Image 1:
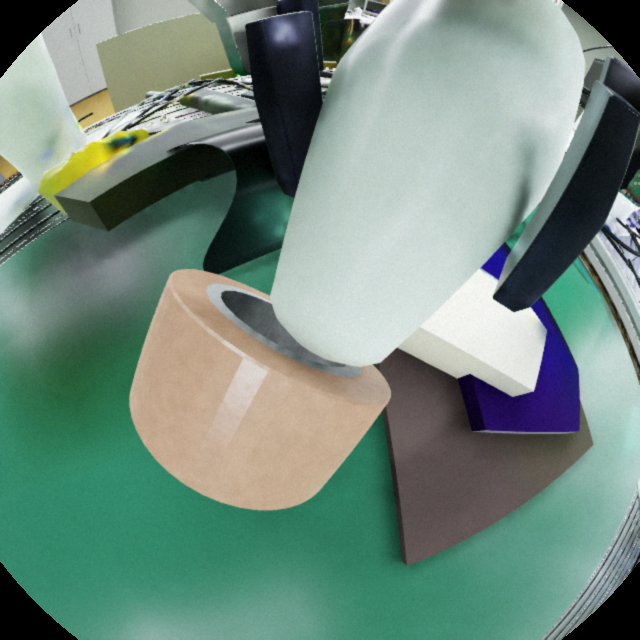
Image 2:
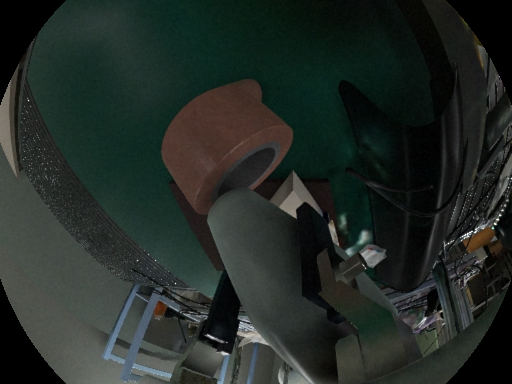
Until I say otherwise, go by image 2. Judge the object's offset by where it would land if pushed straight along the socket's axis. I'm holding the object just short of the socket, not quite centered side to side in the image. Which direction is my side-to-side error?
Leftward.
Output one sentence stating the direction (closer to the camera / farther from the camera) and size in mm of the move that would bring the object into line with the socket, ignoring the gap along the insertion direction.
Move it 5.5 mm farther from the camera.
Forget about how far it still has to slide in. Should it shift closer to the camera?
No
